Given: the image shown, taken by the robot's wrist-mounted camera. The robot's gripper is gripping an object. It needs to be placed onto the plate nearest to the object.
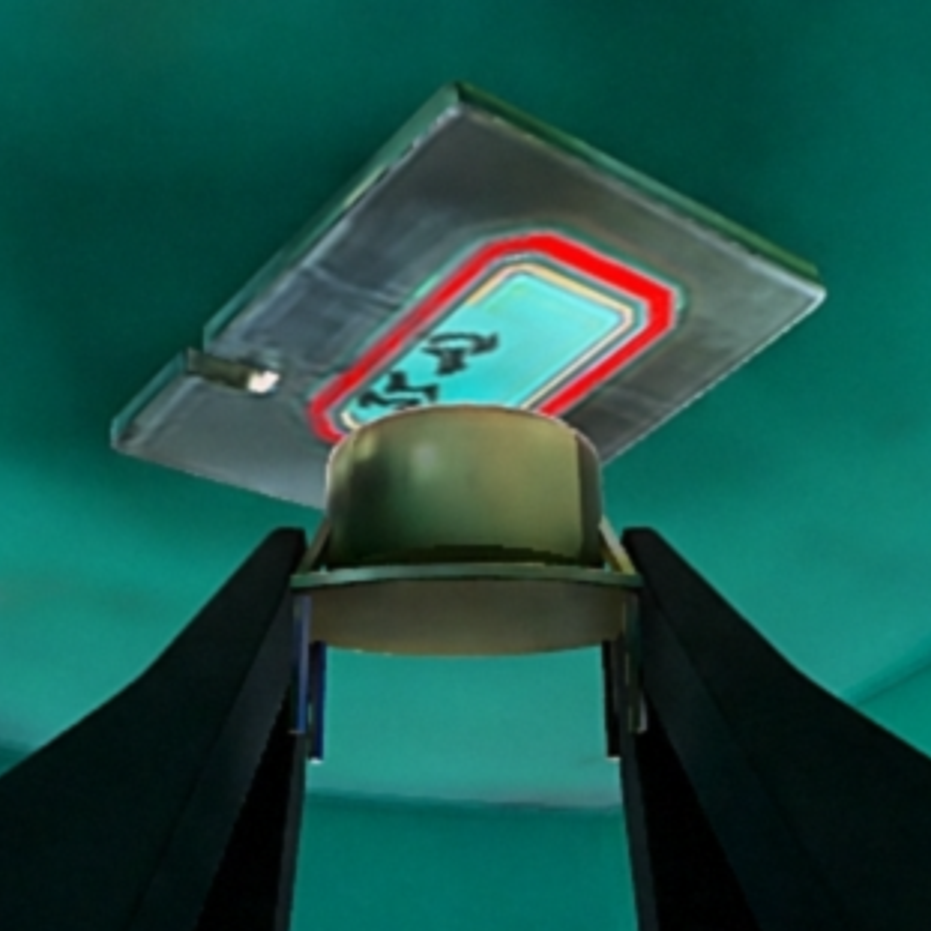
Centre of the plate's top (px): (463, 381)
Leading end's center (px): (463, 450)
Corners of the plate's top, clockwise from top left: (436, 89), (836, 291), (480, 554), (107, 454)
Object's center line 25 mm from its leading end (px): (465, 701)
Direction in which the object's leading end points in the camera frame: [0.00, -0.80, 0.60]
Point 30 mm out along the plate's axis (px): (507, 654)
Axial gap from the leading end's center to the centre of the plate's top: 8.1 mm
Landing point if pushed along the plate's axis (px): (453, 383)
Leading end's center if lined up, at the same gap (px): (474, 448)
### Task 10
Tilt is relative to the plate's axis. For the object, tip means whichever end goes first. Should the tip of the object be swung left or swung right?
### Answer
It should be swung left.
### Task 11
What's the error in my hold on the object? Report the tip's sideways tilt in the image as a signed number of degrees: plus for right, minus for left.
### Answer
8°
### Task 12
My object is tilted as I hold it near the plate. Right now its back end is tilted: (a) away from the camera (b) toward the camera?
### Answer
a
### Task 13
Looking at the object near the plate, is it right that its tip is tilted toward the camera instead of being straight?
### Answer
Yes
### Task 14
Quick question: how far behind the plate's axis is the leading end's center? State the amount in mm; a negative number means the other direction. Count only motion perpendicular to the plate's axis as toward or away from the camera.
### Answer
0.0
